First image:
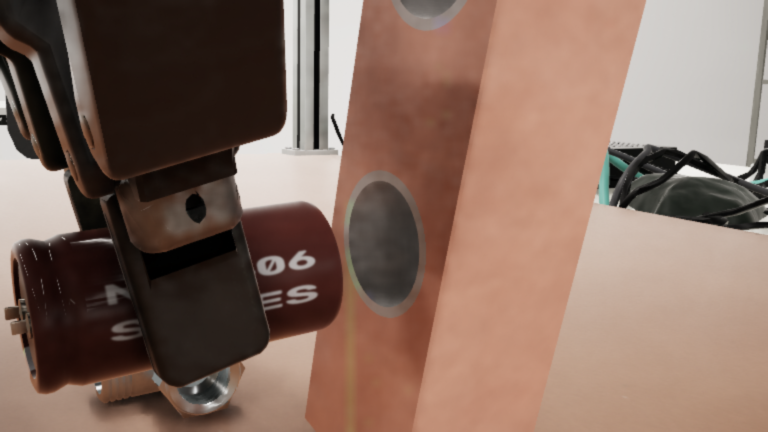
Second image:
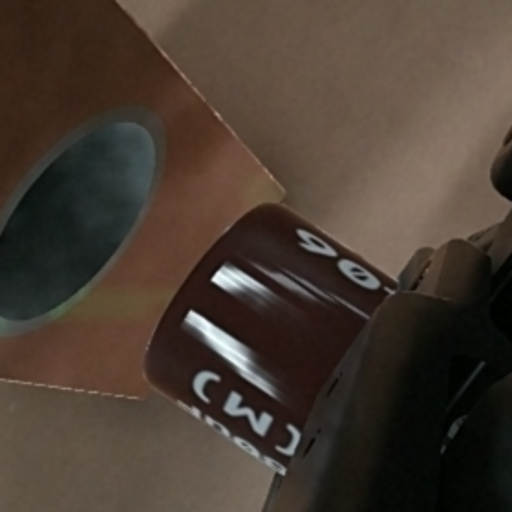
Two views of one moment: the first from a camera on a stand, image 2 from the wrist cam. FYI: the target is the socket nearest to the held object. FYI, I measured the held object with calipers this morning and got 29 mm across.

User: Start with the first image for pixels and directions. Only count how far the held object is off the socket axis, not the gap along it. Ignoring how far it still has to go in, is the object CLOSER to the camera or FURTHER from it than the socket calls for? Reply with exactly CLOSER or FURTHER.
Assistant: CLOSER
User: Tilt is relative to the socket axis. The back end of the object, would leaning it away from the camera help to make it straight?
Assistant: No
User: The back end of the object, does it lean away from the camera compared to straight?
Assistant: Yes
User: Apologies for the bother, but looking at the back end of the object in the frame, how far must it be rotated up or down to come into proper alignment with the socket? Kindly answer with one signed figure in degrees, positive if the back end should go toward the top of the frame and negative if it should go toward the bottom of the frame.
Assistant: +4°
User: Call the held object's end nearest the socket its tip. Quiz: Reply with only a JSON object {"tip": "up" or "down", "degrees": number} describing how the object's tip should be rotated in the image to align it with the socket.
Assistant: {"tip": "down", "degrees": 4}
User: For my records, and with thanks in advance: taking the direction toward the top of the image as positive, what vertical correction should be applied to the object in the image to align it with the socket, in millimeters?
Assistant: +2.9 mm
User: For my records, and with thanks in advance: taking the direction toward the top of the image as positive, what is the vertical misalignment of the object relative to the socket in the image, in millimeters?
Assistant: -2.9 mm
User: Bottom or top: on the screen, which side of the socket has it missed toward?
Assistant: bottom
